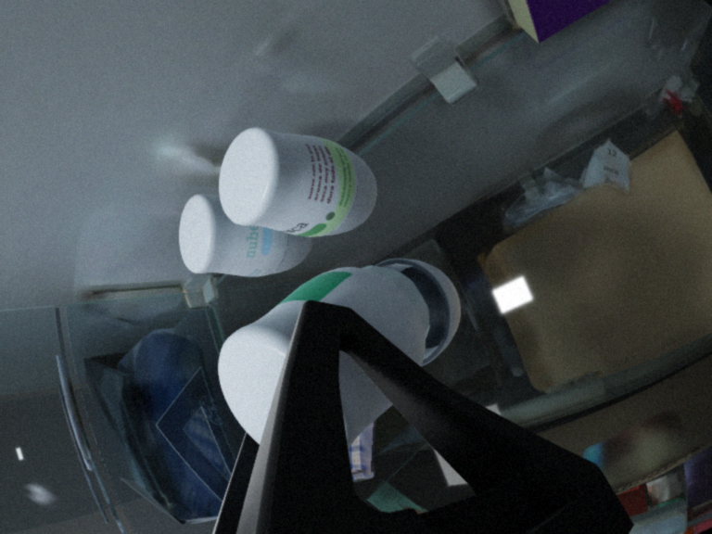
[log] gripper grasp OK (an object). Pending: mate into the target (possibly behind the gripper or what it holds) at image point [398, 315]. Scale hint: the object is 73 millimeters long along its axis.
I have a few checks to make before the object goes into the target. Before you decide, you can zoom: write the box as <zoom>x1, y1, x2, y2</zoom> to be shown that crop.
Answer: <zoom>300, 210, 510, 420</zoom>
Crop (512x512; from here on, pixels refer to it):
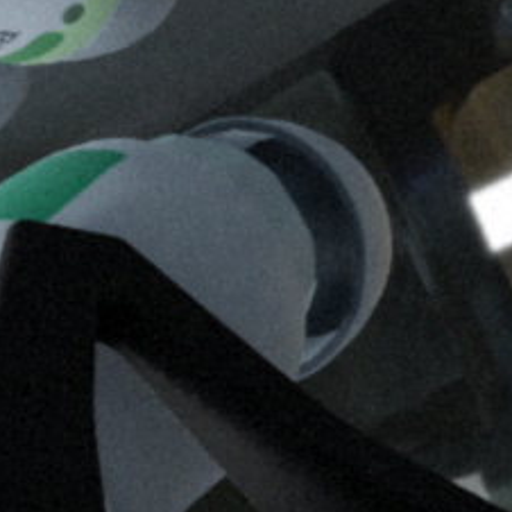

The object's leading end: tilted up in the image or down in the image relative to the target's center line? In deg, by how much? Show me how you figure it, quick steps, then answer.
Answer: Leading end at [194, 257]
10 mm back along its center line: [170, 278]
If it were straight, that would be at [161, 266]
The difference has a component of 13.5 px down in the image
At about 5.86 px/mm, that's 13.5 / 5.86 = 2.3 mm
Its tail end leans asin(2.3 / 10) = 13° that way, so its leading end points up in the image
Answer: Up, 13°

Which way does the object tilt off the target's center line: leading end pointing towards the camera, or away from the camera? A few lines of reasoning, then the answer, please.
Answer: Leading end at [194, 257]
10 mm back along its center line: [170, 278]
If it were straight, that would be at [161, 266]
The difference has a component of 3.7 px towards the camera
At about 4.71 px/mm, that's 3.7 / 4.71 = 0.8 mm
Its tail end leans asin(0.8 / 10) = 5° that way, so its leading end points away from the camera
Answer: Away

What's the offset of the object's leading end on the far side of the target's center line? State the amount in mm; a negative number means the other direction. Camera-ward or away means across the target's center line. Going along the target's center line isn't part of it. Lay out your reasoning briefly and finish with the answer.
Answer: Leading end at [194, 257], target at [239, 255]
Gap along the axis ≈ 13.0 mm
Pushed straight in, it lands at [230, 246]
Its miss has a component of 6.0 px away from the camera
Scale that way ≈ 4.4 px/mm
Offset = 6.0 / 4.4 = 1.4 mm
Answer: +1.4
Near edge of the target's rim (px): [349, 220]
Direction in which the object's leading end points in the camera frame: [0.46, -0.23, 0.86]
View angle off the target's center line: 32°
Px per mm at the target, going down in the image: 5.2
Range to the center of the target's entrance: 15.6 cm
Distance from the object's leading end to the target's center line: 2.6 mm
